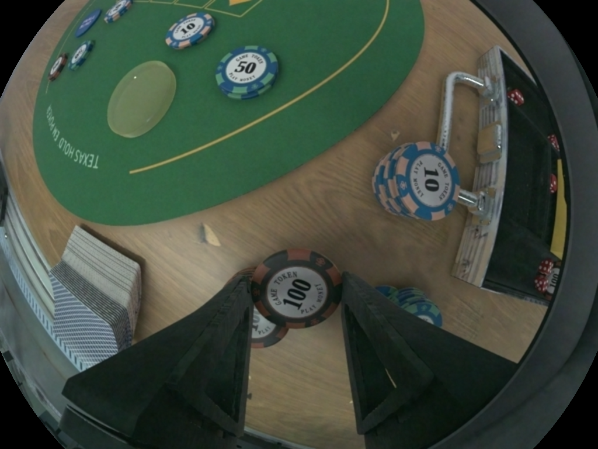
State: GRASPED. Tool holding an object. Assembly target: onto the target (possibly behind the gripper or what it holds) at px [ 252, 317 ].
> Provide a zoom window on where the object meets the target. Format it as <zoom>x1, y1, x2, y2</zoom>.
<zoom>150, 139, 460, 449</zoom>
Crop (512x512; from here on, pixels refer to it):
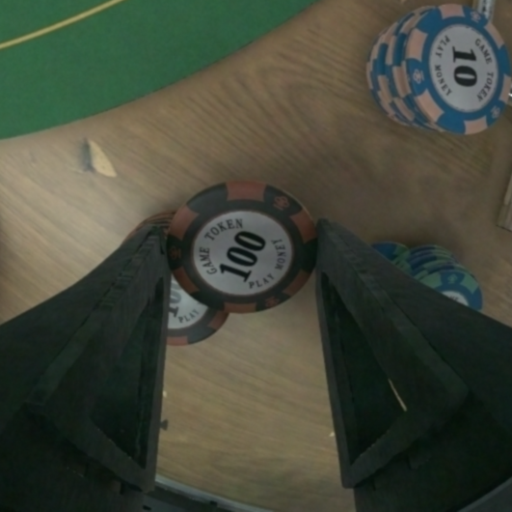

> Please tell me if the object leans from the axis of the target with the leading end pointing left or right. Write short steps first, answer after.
Leading end at x=242, y=249
10 mm back along its center line: x=243, y=270
If it were straight, that would be at x=242, y=263
The difference has a component of 2.5 px right
At about 4.18 px/mm, that's 2.5 / 4.18 = 0.6 mm
Its back end leans asin(0.6 / 10) = 3° that way, so its leading end points left
=> left

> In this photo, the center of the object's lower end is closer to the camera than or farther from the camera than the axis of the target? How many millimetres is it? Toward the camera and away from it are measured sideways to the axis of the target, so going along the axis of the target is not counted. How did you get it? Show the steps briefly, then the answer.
Leading end at x=242, y=249, target at x=168, y=294
Gap along the axis ≈ 9.5 mm
Pushed straight on, it lands at x=242, y=238
Its miss has a component of 72.5 px closer to the camera
Scale that way ≈ 3.05 px/mm
Offset = 72.5 / 3.05 = 23.8 mm
=> 23.8 mm closer

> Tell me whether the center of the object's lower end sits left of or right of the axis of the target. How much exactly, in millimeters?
17.3 mm right

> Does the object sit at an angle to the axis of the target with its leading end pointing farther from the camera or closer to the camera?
closer

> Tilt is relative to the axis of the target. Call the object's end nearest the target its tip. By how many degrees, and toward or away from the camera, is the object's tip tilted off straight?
10 degrees, toward the camera.

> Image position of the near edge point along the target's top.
x=180, y=235

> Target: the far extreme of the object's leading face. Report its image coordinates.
x=225, y=306

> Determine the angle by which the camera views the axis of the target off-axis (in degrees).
29

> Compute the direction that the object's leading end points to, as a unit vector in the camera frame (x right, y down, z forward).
[-0.03, -0.23, 0.97]

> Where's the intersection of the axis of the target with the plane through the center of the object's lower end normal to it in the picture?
x=162, y=309
